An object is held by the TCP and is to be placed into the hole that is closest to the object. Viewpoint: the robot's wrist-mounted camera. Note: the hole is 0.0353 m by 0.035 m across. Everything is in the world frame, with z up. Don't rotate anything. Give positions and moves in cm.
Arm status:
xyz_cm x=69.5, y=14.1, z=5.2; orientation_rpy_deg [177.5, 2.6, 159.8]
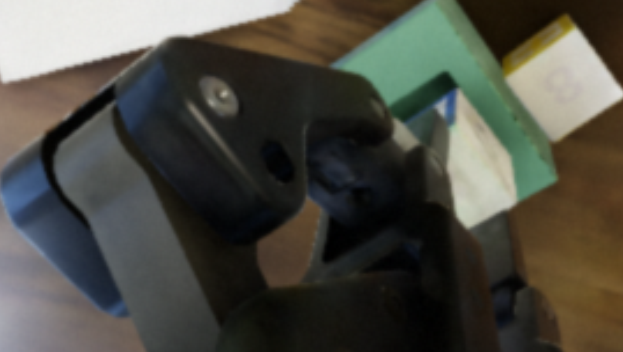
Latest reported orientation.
[177.5, 2.6, 159.8]
